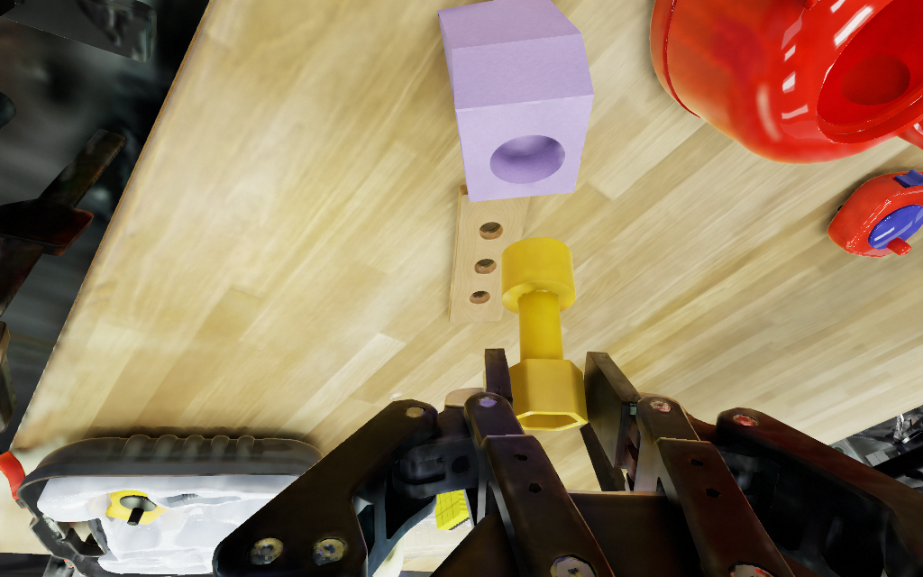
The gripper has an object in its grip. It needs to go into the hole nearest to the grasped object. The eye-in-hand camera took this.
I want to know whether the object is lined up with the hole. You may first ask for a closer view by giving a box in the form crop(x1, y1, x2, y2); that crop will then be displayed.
crop(280, 60, 730, 510)
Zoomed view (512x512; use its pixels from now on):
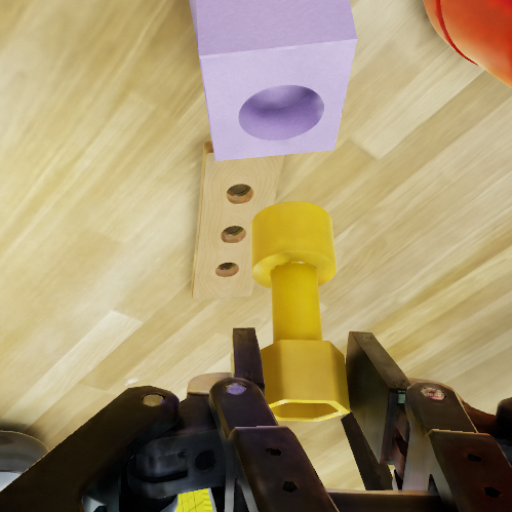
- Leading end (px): [290, 224]
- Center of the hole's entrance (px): [280, 114]
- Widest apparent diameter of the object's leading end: 81 px
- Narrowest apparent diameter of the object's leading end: 44 px
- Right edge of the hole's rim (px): [324, 107]
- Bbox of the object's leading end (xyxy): [250, 200, 331, 245]
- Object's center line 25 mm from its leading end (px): [294, 287]
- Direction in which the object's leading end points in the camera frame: [0.03, -0.87, 0.49]
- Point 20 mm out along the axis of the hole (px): [286, 162]
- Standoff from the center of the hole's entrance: 35.6 mm
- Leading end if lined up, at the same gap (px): [291, 202]
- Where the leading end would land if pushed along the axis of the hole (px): [280, 140]
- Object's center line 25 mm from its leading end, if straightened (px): [298, 290]
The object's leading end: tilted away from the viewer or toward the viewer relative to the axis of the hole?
Away
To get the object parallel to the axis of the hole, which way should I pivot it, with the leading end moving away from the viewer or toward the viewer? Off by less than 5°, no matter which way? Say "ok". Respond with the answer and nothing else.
Toward
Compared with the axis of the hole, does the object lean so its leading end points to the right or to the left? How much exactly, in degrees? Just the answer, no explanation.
3° right
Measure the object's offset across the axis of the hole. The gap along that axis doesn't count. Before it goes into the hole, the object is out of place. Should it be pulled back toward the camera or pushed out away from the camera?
Pulled back
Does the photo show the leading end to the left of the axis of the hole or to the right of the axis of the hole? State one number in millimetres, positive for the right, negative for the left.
-1.2
